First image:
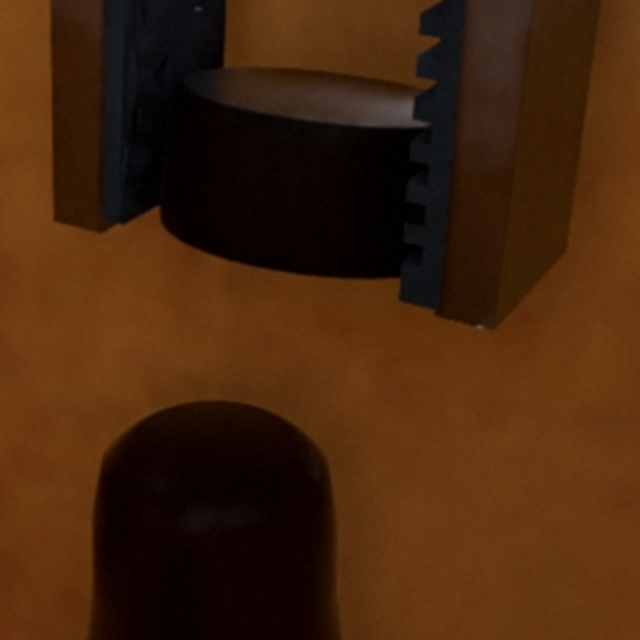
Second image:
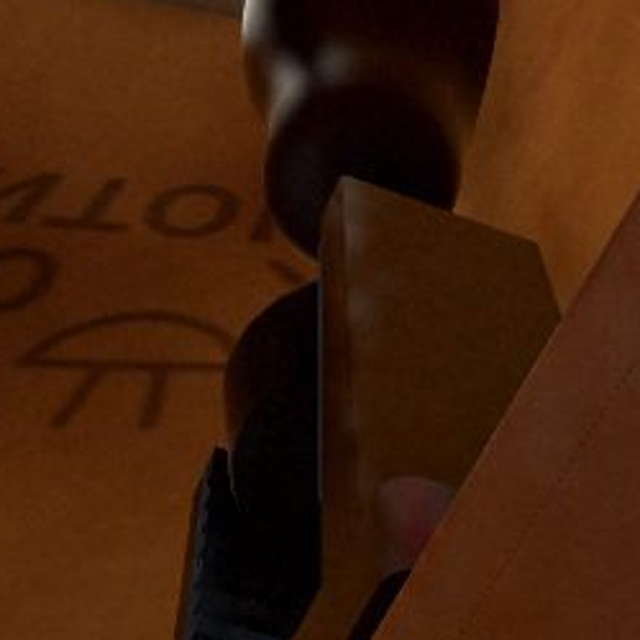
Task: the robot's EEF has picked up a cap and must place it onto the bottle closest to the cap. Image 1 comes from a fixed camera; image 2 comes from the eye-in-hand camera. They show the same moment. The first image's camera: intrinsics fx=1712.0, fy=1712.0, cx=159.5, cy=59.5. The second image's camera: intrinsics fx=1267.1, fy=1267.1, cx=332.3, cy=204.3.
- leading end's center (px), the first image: (308, 235)
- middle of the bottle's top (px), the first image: (213, 445)
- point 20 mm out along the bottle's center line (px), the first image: (212, 284)
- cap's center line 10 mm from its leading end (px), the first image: (319, 141)
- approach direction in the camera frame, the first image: [0.02, 0.93, 0.37]
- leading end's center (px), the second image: (358, 378)
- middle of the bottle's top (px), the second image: (357, 202)
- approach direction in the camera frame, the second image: [0.09, -0.46, 0.88]
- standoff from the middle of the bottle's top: 25.3 mm
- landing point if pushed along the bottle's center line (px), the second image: (370, 268)
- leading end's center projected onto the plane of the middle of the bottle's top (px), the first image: (305, 441)
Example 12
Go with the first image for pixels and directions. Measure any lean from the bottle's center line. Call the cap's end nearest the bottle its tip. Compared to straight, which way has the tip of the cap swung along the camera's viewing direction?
Toward the camera
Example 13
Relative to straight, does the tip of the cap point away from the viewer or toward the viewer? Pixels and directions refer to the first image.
toward
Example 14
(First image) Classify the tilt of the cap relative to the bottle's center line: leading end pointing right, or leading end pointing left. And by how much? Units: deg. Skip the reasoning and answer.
6° left
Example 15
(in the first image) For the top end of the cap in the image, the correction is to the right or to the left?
left
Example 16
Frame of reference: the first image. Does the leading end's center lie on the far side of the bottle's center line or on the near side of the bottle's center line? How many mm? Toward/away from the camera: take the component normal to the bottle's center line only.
1.1 mm to the far side
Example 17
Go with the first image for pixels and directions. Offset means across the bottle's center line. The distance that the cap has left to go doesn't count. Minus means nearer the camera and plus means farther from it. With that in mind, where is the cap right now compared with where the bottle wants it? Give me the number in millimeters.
+1.1 mm
